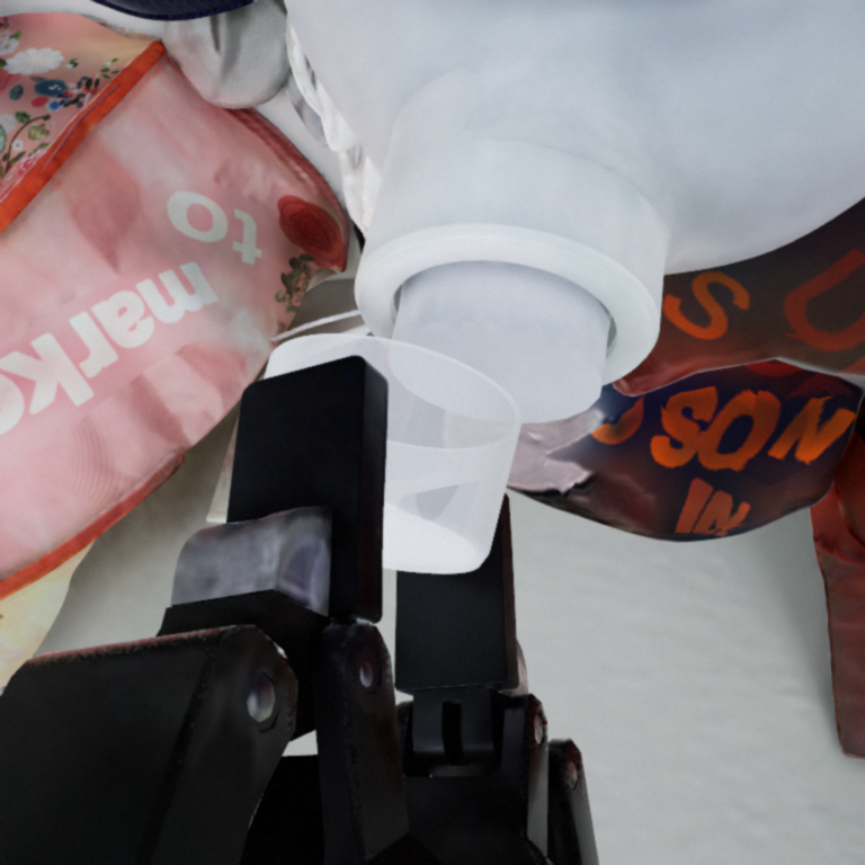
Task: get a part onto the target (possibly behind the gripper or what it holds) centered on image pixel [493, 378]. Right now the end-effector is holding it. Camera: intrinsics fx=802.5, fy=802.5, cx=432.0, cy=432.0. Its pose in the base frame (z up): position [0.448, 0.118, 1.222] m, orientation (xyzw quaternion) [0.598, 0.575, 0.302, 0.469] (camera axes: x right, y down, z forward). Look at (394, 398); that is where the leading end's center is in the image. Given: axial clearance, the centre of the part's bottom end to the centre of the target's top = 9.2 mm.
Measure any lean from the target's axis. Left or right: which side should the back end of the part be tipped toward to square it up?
Right
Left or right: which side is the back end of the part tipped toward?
Left
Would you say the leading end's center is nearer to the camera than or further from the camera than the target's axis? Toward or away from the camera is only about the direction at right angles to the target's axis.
nearer
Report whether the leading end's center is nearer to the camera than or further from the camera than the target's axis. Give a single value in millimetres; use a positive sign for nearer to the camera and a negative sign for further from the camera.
3.1
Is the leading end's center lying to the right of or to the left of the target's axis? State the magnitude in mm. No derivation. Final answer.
left, 17.0 mm
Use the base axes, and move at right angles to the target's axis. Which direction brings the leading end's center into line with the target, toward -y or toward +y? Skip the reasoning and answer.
+y
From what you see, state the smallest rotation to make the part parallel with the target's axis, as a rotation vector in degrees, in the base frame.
[-2, -1, 0]
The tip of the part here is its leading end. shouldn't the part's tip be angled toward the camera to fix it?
no
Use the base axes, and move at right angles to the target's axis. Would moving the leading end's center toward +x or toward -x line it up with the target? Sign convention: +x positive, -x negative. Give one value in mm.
6.9
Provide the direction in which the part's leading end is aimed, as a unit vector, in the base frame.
[-0.02, 0.04, -1.00]
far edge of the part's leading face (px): (392, 441)
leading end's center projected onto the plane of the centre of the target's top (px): (404, 353)
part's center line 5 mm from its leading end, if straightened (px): (389, 423)
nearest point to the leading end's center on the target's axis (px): (485, 423)
